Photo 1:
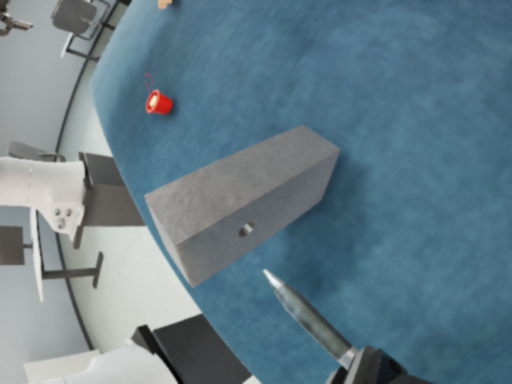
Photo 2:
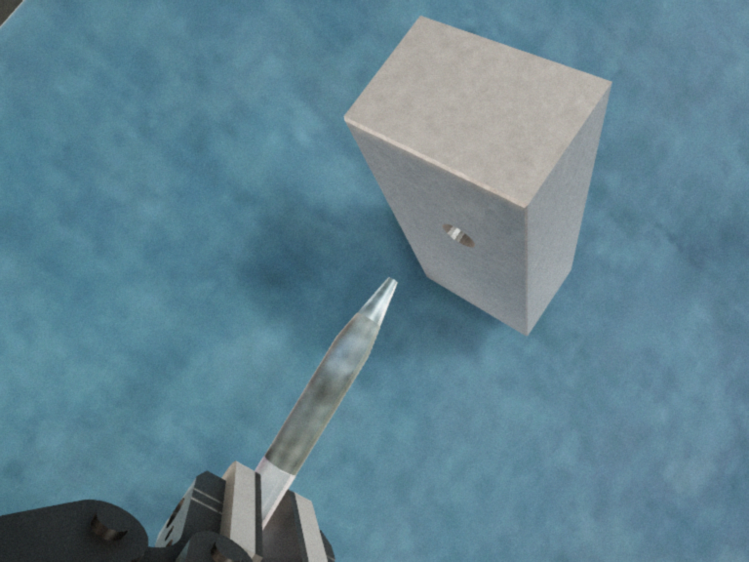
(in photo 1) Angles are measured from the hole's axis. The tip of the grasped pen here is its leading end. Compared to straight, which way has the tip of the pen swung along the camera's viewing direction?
Away from the camera
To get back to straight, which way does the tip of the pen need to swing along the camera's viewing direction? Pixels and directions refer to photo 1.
Toward the camera
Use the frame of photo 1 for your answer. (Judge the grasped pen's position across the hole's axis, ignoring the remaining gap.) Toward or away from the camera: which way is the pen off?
Away from the camera
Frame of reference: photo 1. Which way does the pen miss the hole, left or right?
left
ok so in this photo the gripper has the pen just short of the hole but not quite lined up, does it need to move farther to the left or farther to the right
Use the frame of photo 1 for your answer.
farther to the right
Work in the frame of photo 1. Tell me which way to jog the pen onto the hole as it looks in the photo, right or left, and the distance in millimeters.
Right, 7.4 millimeters
